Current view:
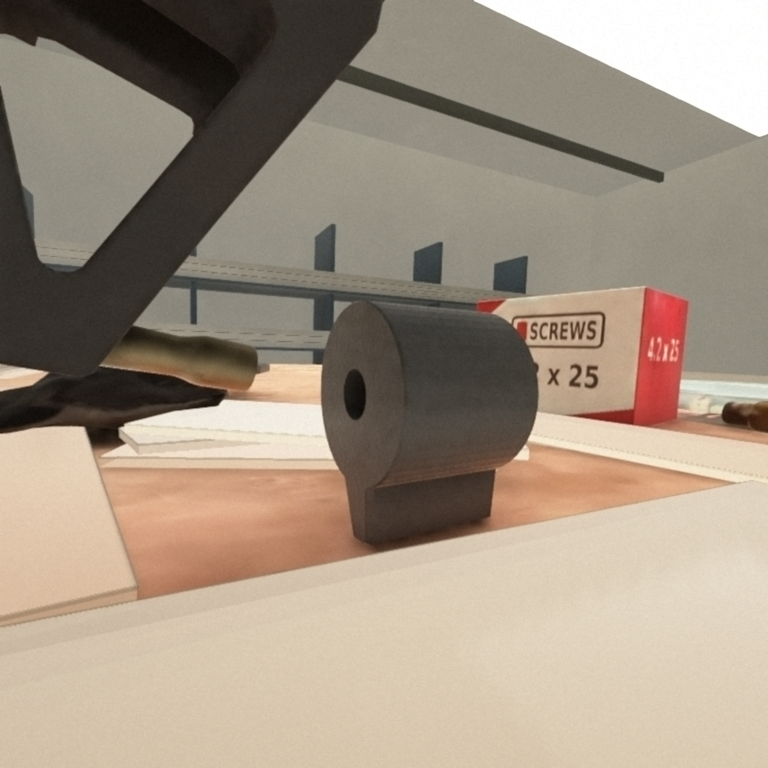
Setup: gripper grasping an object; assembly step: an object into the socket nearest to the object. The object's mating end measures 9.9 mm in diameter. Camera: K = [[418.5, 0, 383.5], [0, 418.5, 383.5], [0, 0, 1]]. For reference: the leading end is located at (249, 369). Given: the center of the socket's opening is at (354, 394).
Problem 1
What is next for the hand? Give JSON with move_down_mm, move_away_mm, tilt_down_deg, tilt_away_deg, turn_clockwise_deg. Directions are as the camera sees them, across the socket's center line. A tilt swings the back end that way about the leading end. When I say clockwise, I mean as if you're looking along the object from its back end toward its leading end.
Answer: {"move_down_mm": 6.1, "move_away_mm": -1.2, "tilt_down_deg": 10, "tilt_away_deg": 8, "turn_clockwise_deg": 0}
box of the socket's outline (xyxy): [343, 368, 366, 420]
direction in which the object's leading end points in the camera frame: [0.77, 0.15, 0.62]
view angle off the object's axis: 69.8°
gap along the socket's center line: 24.0 mm
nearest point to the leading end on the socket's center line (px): (251, 397)
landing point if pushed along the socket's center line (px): (351, 369)
